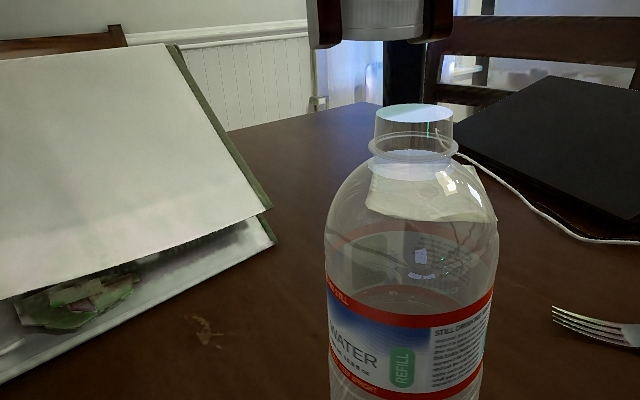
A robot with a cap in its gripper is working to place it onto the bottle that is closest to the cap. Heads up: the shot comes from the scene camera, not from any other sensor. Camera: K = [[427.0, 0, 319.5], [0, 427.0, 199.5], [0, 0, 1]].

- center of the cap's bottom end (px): (375, 34)
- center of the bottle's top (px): (413, 112)
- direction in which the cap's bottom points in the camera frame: [0.03, 0.88, 0.47]
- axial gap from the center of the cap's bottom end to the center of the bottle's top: 23.8 mm
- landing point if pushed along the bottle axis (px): (374, 110)

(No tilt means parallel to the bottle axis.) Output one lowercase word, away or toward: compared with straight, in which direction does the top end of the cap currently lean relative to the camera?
toward

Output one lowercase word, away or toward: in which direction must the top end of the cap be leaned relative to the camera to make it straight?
away

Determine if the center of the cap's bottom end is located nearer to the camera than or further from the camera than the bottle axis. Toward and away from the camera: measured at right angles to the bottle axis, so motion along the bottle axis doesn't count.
further

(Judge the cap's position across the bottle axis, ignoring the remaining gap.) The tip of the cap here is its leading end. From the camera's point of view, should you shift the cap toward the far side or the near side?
The near side
